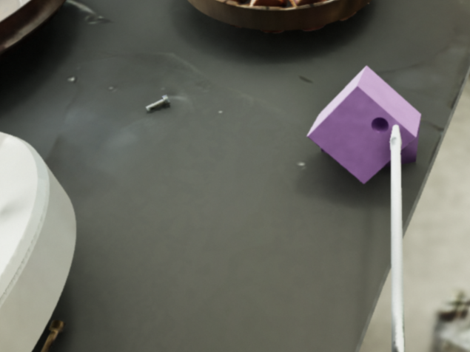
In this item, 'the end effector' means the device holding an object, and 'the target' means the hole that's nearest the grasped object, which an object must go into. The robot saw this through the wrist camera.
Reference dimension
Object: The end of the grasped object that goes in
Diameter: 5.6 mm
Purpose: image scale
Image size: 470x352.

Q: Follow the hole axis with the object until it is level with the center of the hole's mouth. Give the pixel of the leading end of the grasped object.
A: x=396, y=126

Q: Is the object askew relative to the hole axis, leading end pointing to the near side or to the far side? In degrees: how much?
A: near side, 10 degrees

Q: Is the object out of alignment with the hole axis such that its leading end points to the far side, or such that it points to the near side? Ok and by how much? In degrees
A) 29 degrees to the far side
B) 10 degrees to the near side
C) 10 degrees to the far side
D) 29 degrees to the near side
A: B

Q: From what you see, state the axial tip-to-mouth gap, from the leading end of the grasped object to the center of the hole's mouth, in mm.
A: 1.2 mm

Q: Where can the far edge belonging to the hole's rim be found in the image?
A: x=377, y=132

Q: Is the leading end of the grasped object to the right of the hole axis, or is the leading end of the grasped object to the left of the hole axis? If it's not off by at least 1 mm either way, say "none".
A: right

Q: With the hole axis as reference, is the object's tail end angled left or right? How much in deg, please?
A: right, 11 degrees

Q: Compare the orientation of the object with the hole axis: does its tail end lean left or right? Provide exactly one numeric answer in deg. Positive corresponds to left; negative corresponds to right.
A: -11

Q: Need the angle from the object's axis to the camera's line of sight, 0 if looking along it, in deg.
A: 38 degrees

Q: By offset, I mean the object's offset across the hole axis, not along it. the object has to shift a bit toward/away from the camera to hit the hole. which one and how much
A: away, 2.3 mm

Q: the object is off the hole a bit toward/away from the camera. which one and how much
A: toward, 2.3 mm

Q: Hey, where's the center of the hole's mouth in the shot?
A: x=380, y=125

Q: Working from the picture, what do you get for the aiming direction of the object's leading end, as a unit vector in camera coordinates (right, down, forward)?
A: [0.02, -0.61, 0.79]

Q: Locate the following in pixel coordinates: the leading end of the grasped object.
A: x=395, y=127

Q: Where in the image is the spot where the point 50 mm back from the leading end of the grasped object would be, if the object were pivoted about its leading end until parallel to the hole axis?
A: x=380, y=179
